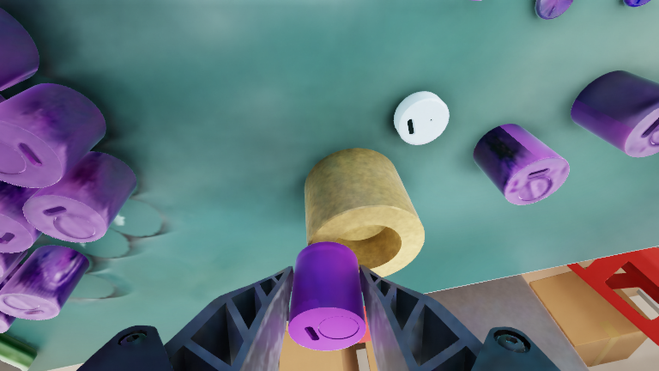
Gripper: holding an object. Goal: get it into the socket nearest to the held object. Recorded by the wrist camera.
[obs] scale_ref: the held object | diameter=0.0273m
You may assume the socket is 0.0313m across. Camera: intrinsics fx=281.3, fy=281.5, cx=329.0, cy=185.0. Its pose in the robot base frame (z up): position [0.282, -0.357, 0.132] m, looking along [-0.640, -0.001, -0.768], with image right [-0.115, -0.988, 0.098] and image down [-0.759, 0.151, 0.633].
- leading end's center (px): x=326, y=263
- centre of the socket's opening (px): x=366, y=249
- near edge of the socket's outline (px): x=364, y=225
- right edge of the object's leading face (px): x=357, y=260
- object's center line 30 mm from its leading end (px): x=327, y=330
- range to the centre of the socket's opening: 12.8 cm
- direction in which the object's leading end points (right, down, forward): [-0.02, -0.55, 0.84]
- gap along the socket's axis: 3 mm
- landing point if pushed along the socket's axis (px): x=326, y=258

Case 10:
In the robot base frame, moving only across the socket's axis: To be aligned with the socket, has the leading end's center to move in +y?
no

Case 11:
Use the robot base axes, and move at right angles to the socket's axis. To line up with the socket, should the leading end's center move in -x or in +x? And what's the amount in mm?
+x, 2 mm

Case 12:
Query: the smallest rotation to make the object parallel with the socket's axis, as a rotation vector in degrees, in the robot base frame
[4, -7, 0]

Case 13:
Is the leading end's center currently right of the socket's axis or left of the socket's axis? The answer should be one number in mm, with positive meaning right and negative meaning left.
-18

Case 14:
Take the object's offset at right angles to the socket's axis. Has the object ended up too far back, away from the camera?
Yes

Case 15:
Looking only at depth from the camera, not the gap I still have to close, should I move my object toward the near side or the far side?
Toward the near side.

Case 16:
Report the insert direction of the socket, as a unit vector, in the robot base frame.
[0.00, 0.00, -1.00]

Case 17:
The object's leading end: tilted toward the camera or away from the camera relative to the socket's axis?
away

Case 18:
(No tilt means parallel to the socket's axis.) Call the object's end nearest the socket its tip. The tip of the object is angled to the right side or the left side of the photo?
It is angled to the right side.

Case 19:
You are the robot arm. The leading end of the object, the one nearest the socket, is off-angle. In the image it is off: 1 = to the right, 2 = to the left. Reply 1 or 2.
1

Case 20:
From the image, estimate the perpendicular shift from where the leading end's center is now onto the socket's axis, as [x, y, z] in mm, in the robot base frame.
[2.1, -18.4, 0.0]
